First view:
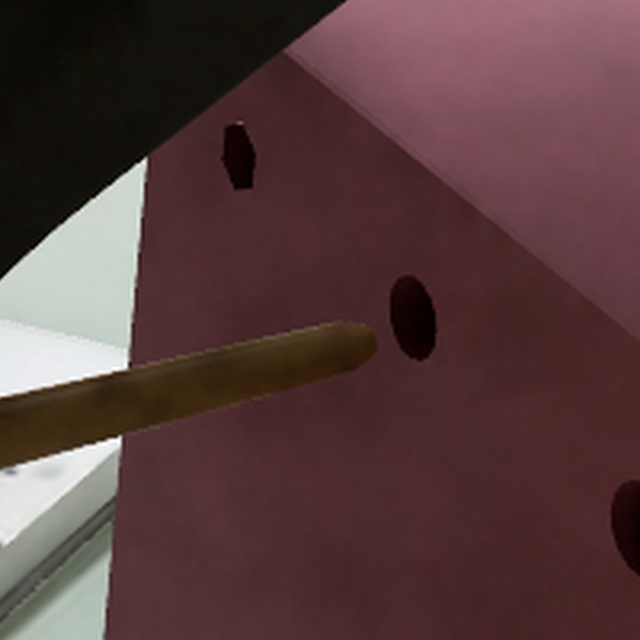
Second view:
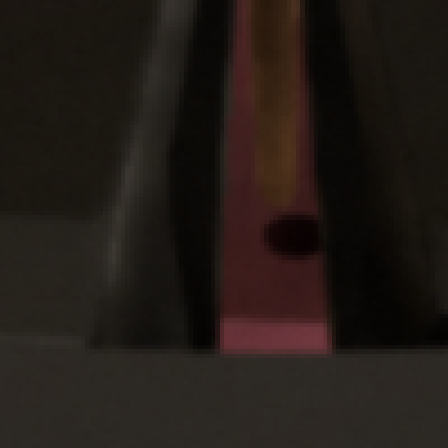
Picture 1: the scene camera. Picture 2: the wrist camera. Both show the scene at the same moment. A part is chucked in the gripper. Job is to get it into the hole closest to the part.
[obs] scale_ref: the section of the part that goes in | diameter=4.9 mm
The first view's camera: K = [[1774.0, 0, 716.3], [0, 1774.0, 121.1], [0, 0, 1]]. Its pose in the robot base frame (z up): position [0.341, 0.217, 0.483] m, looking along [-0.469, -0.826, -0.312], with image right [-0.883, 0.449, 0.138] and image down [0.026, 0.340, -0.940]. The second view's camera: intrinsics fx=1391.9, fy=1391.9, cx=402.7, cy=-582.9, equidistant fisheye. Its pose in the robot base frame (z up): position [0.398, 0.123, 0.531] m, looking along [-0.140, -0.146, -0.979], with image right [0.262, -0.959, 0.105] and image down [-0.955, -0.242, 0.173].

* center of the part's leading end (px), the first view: (368, 341)
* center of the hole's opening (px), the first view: (412, 317)
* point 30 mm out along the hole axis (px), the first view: (37, 397)
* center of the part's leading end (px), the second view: (277, 200)
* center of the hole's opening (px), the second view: (296, 235)
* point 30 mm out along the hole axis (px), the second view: (290, 6)
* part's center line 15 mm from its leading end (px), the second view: (275, 85)
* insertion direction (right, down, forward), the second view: [-0.02, 0.98, 0.17]
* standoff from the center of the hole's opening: 5.1 mm
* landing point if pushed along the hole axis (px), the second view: (279, 235)
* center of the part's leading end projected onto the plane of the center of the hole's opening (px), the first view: (424, 328)

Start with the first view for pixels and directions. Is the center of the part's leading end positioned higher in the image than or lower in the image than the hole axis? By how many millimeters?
1.0 mm lower

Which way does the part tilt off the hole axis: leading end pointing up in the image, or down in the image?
up

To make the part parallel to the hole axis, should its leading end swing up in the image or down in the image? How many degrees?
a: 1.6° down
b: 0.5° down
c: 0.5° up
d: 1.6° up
a

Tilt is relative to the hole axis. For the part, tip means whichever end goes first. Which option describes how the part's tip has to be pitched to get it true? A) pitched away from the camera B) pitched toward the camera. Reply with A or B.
A

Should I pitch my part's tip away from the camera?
Yes.
